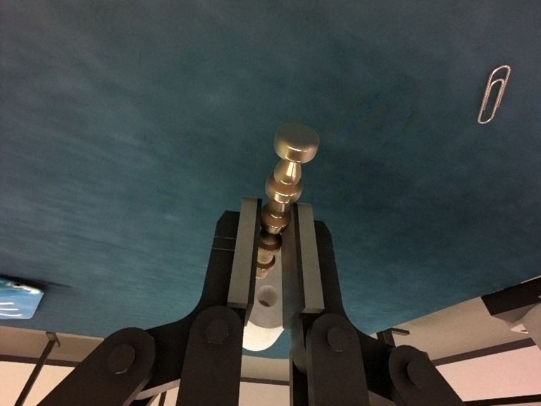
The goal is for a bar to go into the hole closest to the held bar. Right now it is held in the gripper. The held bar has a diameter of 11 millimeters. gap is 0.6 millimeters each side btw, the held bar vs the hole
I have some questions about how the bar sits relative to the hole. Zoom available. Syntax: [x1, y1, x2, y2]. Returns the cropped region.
[210, 190, 330, 310]
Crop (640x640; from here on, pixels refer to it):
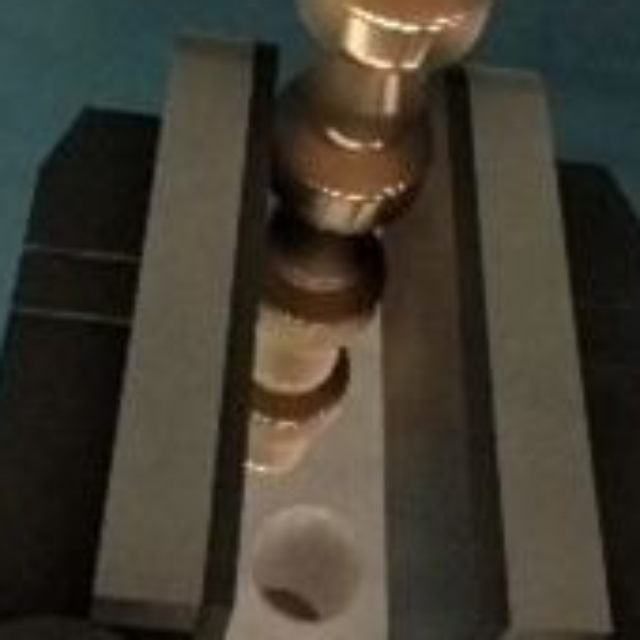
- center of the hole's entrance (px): (309, 562)
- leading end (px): (261, 443)
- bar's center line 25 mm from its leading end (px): (301, 305)
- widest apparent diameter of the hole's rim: 121 px
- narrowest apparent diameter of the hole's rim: 112 px
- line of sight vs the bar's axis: 25°
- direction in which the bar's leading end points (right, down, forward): [-0.16, 0.63, 0.76]
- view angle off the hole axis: 25°
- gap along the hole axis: 22.2 mm
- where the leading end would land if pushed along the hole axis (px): (228, 544)
